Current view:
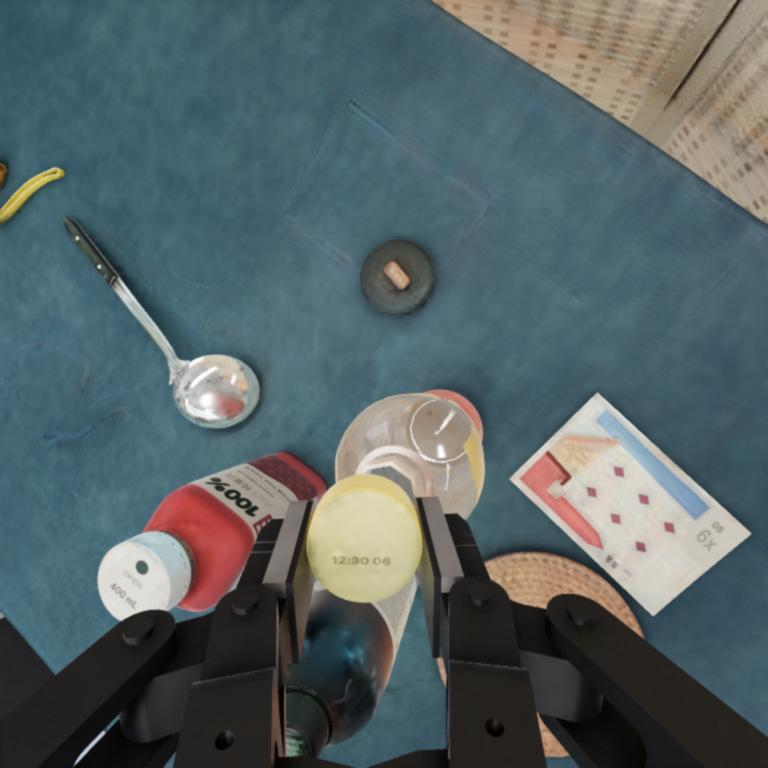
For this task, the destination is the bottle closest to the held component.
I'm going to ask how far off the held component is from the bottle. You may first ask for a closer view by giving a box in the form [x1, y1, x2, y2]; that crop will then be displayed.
[300, 430, 470, 600]
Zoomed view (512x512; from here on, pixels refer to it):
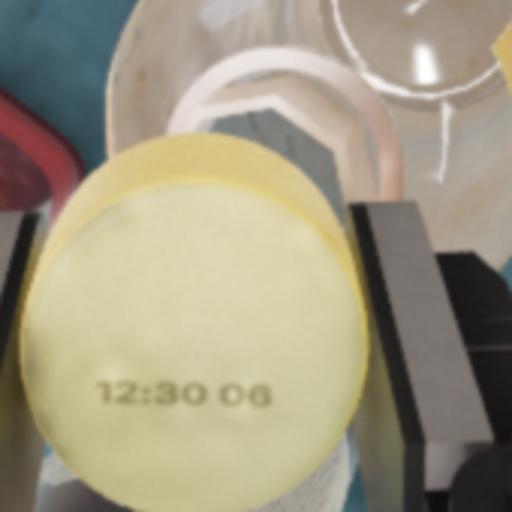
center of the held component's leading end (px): (197, 284)
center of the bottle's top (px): (254, 201)
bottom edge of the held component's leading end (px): (197, 436)
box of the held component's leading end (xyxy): [42, 131, 351, 436]
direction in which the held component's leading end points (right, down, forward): [-0.03, -0.03, 1.00]
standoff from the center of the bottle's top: 24.2 mm
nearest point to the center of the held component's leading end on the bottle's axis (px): (201, 265)
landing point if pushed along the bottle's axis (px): (250, 217)
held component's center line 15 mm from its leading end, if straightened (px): (153, 339)
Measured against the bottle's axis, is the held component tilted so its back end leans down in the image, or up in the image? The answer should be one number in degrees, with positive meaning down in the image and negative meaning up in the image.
1.2
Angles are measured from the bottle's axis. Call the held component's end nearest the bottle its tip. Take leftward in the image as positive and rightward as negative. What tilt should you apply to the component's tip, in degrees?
-14.0°
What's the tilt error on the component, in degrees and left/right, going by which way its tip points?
14.0° left
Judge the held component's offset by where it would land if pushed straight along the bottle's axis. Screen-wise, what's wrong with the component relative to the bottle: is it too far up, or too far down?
It's too far down on the screen.
